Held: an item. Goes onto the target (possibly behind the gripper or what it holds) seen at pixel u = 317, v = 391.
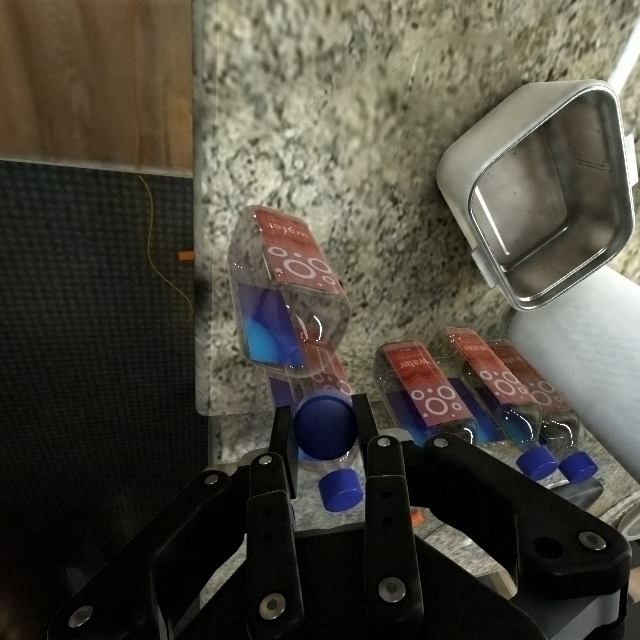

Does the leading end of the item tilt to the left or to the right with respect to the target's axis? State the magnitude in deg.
right, 5°
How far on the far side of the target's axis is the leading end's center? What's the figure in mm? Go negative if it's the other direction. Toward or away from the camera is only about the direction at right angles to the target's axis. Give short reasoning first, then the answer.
Leading end at (326,419), target at (317,391)
Gap along the axis ≈ 14.2 mm
Pushed straight on, it lands at (318,397)
Its miss has a component of 6.7 px further from the camera
Scale that way ≈ 1.22 px/mm
Offset = 6.7 / 1.22 = 5.5 mm
Answer: +5.5
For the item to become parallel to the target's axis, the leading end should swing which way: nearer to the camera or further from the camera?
nearer
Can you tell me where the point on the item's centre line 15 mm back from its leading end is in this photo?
(325,427)
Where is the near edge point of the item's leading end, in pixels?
(318,389)
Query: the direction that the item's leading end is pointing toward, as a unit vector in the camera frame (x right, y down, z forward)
[0.03, 0.00, 1.00]
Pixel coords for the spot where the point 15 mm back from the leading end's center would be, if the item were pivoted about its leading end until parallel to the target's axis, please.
(334,444)
